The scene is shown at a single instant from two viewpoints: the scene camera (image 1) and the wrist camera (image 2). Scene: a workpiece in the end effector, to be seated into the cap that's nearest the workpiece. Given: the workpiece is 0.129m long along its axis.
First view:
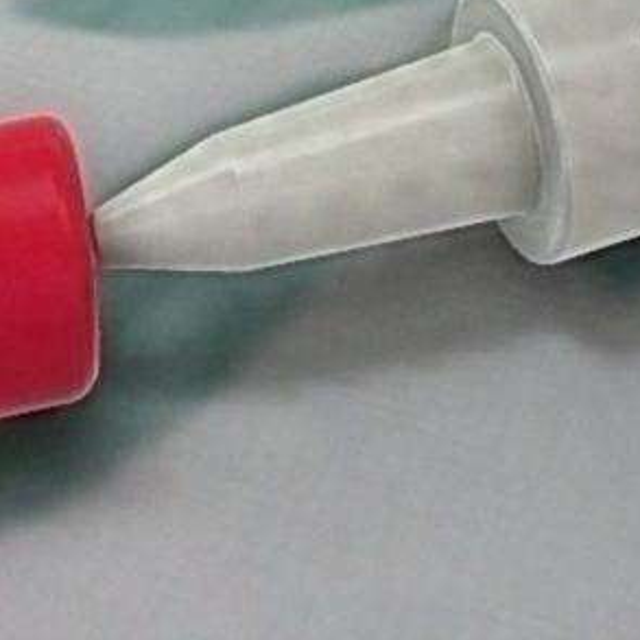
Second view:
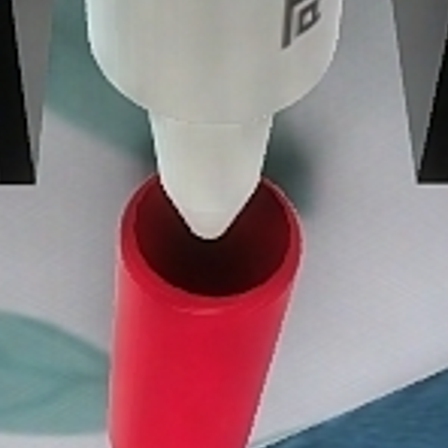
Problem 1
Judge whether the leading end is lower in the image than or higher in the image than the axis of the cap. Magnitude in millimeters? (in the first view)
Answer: 0.3 mm higher
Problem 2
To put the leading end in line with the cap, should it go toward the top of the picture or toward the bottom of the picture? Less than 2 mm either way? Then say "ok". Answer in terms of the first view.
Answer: ok
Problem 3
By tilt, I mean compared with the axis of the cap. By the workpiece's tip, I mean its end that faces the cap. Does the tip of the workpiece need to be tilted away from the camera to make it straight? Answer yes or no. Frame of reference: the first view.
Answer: yes
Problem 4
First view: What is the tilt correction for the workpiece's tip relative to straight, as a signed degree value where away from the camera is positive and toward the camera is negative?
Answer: +2°
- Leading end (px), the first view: [92, 240]
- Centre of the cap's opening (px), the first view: [80, 249]
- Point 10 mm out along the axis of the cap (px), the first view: [253, 214]
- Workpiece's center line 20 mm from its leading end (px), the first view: [415, 149]
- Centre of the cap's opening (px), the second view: [212, 228]
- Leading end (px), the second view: [208, 224]
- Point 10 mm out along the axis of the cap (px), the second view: [224, 158]
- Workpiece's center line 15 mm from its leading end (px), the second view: [211, 118]
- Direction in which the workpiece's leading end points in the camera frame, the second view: [-0.02, 0.65, 0.76]
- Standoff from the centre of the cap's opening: 0.7 mm
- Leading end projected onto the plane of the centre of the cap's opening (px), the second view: [207, 229]
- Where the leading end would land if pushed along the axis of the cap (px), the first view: [79, 243]
